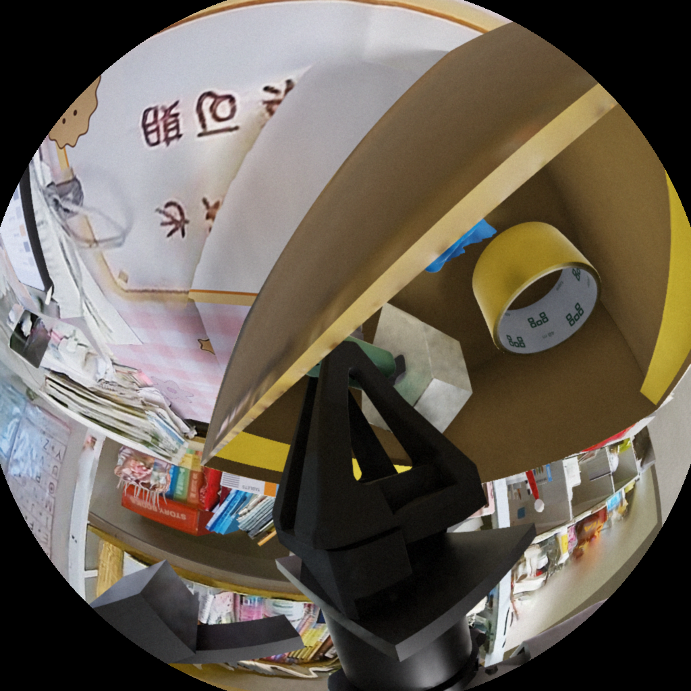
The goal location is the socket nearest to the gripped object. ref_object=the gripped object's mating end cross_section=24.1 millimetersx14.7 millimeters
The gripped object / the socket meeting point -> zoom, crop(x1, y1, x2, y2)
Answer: crop(350, 320, 450, 420)
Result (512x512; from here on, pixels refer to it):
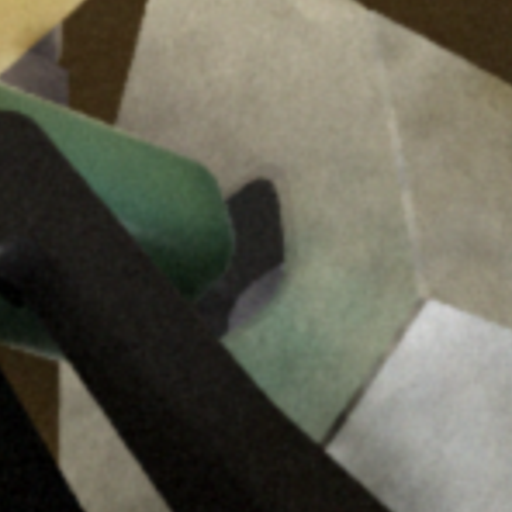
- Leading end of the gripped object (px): (180, 279)
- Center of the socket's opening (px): (205, 280)
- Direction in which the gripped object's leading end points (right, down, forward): [0.87, 0.32, 0.37]
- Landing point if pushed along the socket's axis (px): (194, 284)

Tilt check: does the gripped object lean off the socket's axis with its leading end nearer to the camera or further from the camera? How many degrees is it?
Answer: 0 deg

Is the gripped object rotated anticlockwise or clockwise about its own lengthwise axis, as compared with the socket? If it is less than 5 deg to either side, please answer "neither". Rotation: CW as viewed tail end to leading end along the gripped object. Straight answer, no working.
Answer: Anticlockwise

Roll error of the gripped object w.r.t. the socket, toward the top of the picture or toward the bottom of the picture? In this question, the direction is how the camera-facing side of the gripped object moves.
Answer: Up

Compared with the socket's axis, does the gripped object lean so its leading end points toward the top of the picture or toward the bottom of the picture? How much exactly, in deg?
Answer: 0 deg
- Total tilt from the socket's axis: 0 deg
